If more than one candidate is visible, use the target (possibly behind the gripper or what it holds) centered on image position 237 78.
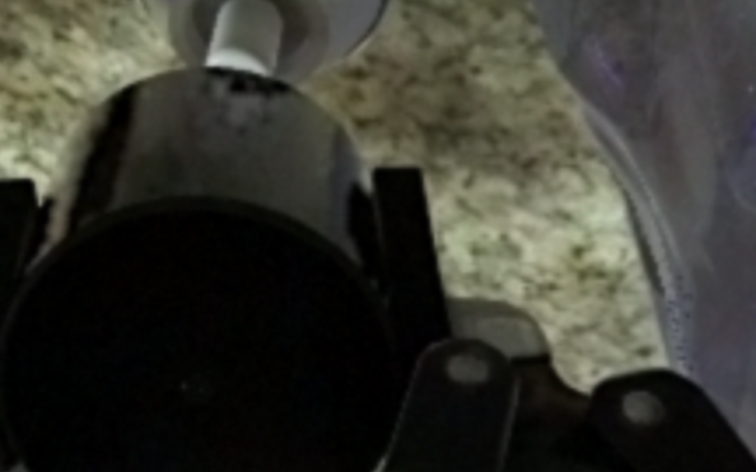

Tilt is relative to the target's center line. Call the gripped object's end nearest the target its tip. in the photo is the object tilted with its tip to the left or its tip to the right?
left
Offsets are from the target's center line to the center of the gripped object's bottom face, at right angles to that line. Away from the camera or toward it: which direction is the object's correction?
Toward the camera.
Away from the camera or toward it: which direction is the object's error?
Away from the camera.
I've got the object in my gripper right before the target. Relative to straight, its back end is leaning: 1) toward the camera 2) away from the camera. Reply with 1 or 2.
1
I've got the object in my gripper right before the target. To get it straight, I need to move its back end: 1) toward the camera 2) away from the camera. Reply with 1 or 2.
2
